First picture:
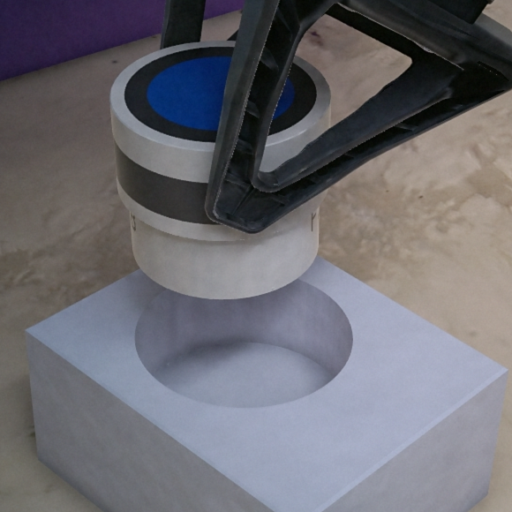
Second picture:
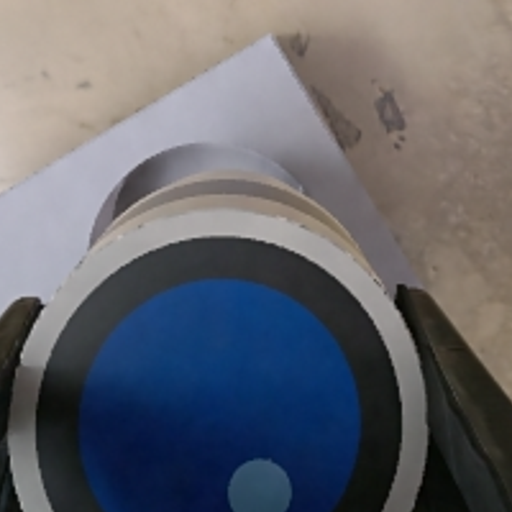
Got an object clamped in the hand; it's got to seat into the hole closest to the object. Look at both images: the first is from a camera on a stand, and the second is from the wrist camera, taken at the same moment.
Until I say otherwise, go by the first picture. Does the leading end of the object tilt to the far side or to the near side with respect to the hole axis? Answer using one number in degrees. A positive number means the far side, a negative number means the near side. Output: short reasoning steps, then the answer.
If it were straight, the object would be seen about 54° from end-on
It's seen about 54° from end-on
Its rear end leans 54 - 54 = 0°
Answer: 0

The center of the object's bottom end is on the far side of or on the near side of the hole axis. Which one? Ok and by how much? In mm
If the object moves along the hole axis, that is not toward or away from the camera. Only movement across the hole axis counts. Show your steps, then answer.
The first picture: leading end at [226, 243], hole at [244, 334]
The second picture: leading end at [228, 291], hole at [207, 263]
Let g be the gap along the axis, d the offset away from the first picture's camera, and s the offset to the right in the first picture
s ≈ -5.3 mm
In the first picture it looks 24.1 mm out along the axis: 0.77 g + 0.64 d + 0.01 s = 24.1
In the second picture it looks 5.1 mm across the axis (right is positive): 1.0 d - 0.06 s = 5.1
Solving: g = 27.4 mm, d = 4.8 mm
Answer: 4.8 mm to the far side

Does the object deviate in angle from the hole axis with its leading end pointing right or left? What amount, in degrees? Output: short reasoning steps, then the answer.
Leading end at [226, 243]
30 mm back along its center line: [223, 147]
If it were straight, that would be at [227, 147]
The difference has a component of 4.2 px left
At about 3.98 px/mm, that's 4.2 / 3.98 = 1.1 mm
Its rear end leans asin(1.1 / 30) = 2° that way, so its leading end points right
Answer: 2 degrees right
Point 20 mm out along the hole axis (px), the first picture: [246, 276]
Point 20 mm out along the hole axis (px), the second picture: [201, 296]
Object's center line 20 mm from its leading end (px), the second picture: [225, 333]
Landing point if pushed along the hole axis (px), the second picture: [231, 246]
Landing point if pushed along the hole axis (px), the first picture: [225, 323]

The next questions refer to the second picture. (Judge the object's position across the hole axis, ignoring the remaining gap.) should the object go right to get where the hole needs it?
no
